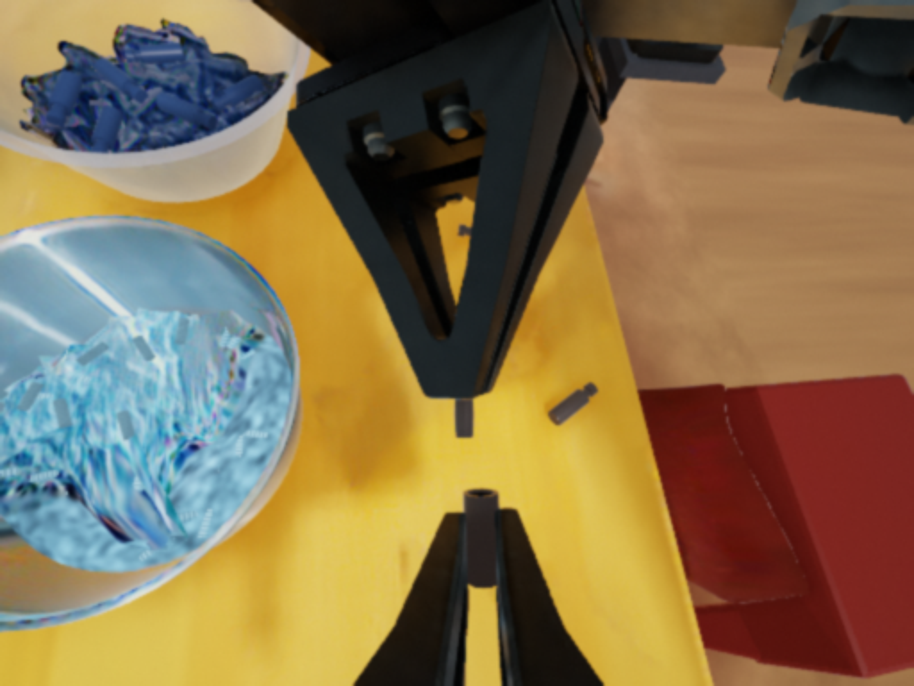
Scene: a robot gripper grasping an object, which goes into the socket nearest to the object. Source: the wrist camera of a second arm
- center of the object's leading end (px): [464, 436]
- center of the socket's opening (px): [480, 492]
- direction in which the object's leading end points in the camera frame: [0.02, 0.99, -0.11]
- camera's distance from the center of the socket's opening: 10.8 cm
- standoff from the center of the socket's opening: 12.3 mm
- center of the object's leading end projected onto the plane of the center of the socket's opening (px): [465, 485]
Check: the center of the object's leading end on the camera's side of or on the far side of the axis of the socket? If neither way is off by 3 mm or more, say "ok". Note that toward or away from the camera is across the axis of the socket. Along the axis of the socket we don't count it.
far side
